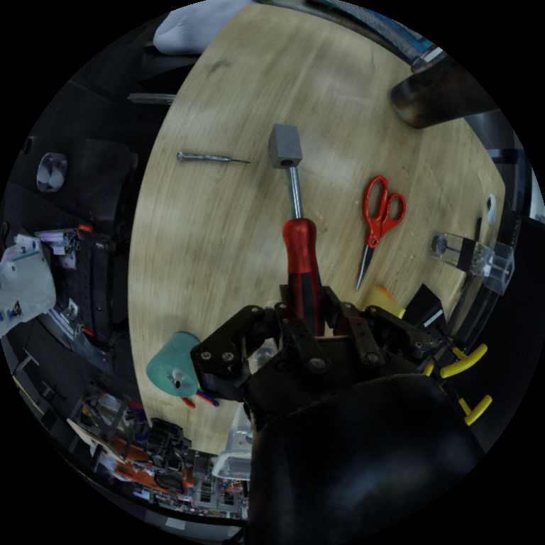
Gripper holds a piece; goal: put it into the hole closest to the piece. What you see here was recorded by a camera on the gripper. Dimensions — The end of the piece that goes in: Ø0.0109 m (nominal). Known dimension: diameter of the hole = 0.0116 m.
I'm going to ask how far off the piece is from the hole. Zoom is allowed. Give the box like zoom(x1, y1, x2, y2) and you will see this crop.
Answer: zoom(240, 120, 340, 220)
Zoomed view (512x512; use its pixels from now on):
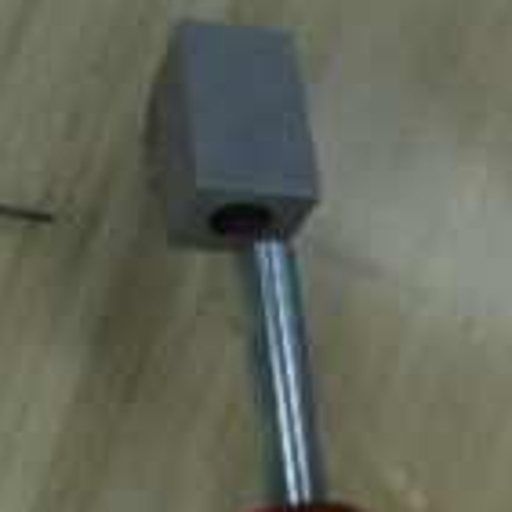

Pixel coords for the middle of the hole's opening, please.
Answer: [240, 220]

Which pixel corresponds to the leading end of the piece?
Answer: [263, 253]

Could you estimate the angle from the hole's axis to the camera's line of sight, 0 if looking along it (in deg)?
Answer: 58.7°

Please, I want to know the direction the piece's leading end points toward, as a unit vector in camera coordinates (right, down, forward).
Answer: [-0.09, -0.99, -0.04]

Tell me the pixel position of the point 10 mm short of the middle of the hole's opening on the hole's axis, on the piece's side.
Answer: [246, 269]

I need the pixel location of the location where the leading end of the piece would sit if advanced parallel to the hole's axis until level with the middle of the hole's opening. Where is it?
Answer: [260, 237]

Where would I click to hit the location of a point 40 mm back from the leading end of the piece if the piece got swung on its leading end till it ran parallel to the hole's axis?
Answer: [288, 462]

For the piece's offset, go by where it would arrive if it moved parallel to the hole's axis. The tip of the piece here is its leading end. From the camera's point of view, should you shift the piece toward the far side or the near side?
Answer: The near side

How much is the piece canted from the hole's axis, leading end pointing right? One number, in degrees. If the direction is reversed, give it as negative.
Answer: -0.6

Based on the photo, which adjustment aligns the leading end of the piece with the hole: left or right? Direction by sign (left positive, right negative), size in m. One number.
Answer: +0.0032

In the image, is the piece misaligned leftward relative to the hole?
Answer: No

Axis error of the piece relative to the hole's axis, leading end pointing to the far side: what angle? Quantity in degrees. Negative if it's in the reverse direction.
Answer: -1.7
